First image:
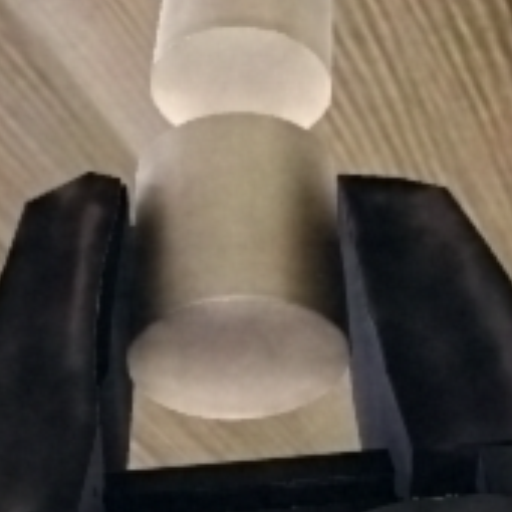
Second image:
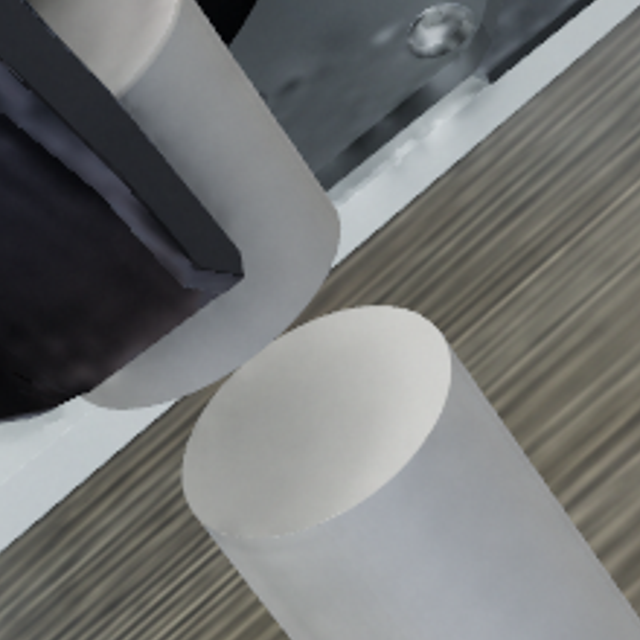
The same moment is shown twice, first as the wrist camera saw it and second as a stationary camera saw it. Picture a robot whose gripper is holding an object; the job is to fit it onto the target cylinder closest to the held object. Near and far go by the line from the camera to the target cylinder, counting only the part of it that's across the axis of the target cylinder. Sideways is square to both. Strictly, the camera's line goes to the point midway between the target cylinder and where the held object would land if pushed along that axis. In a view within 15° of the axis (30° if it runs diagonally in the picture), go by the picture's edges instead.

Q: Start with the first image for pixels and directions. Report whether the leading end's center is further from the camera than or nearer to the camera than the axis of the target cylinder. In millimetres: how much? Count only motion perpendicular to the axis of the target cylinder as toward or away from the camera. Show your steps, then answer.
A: The first image: leading end at [236, 177], target cylinder at [241, 89]
The second image: leading end at [202, 295], target cylinder at [314, 419]
Let g be the gap along the axis, d the offset away from the first image's camera, and s the offset to the right in the first image
s ≈ 0.3 mm
In the first image it looks 12.7 mm out along the axis: 0.76 g + 0.65 d = 12.7
In the second image it looks -1.6 mm across the axis (right is positive): 0.94 d + 0.34 s = -1.6
Solving: g = 18.3 mm, d = -1.8 mm
Answer: Nearer, 1.8 mm
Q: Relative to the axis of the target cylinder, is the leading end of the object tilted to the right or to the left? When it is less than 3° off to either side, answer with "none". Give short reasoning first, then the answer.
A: Leading end at [236, 177]
20 mm back along its center line: [238, 300]
If it were straight, that would be at [227, 301]
The difference has a component of 11.4 px to the right
At about 7.52 px/mm, that's 11.4 / 7.52 = 1.5 mm
Its back end leans asin(1.5 / 20) = 4° that way, so its leading end points to the left
Answer: Left
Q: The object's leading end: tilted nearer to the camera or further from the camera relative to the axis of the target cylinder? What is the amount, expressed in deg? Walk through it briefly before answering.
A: If it were straight, the object would be seen about 54° from end-on
It's seen about 53° from end-on
Its back end leans 54 - 53 = 1° nearer to the camera, so its leading end points further from the camera
Answer: Further, 1°
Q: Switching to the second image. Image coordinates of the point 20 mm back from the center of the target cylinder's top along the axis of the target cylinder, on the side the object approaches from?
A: [210, 277]
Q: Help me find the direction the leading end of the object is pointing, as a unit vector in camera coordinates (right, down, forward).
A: [0.53, 0.70, 0.49]
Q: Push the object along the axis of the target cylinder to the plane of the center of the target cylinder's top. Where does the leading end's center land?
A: [297, 424]
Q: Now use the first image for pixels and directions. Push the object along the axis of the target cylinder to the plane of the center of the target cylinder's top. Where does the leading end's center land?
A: [243, 82]
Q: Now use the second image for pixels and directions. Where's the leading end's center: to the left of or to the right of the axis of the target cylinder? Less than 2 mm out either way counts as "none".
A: none
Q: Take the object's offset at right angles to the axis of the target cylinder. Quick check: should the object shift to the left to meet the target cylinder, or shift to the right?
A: It should shift to the right.
